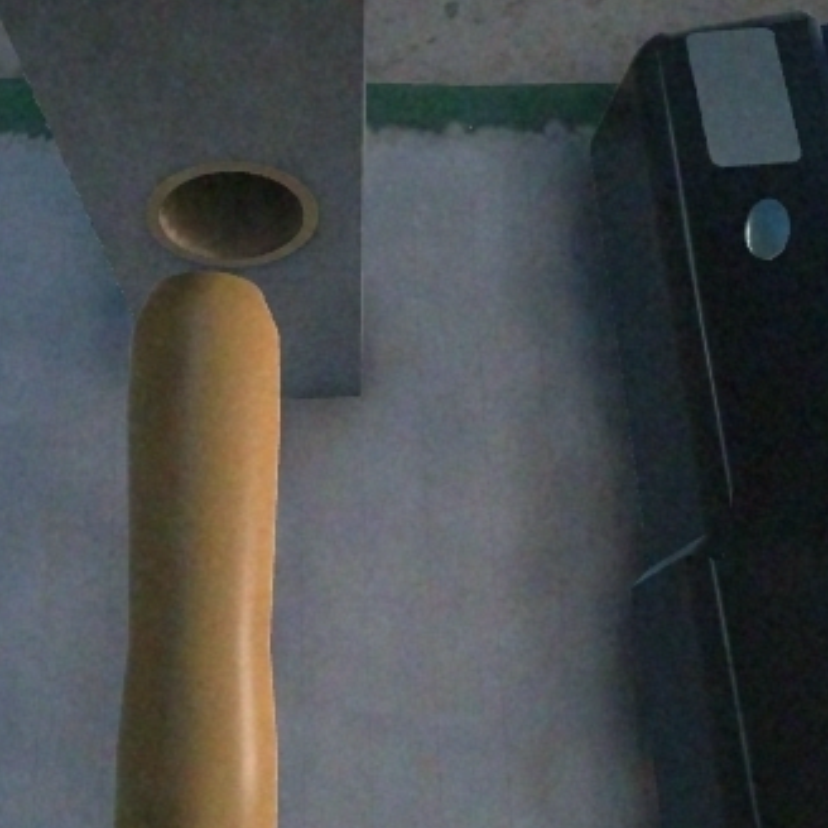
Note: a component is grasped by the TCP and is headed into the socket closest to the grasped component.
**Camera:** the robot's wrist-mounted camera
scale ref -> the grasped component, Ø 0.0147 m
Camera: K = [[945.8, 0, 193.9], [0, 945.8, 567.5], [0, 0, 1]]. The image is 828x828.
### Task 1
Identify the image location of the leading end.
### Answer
[205, 288]
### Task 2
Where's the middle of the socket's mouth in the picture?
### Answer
[231, 218]
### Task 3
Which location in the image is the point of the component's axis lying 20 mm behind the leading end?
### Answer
[201, 486]
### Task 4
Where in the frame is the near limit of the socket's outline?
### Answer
[233, 171]
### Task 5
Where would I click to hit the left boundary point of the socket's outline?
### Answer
[159, 217]
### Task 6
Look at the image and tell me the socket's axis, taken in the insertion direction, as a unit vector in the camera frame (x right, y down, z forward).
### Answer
[0.03, -0.97, 0.25]
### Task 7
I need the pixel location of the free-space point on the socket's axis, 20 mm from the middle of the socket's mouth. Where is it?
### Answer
[227, 389]
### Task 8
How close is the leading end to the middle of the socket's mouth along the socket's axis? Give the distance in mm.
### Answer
12.3 mm
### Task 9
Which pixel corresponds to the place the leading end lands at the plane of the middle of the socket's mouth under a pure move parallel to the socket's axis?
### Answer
[208, 180]
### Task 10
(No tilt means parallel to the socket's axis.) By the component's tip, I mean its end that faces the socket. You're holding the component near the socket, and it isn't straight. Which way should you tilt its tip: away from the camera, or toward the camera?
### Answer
away
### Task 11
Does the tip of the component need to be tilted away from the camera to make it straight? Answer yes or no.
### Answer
yes
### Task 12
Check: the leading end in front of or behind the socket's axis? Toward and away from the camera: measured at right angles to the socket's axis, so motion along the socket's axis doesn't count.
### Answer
in front
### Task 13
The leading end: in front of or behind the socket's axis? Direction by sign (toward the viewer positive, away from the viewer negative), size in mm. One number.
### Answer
6.4
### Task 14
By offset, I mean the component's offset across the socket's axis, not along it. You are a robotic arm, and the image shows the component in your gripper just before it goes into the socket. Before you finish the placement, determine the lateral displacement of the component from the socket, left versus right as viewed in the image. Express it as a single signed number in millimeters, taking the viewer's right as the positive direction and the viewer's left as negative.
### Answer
-2.5 mm
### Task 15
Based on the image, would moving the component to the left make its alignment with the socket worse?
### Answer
Yes
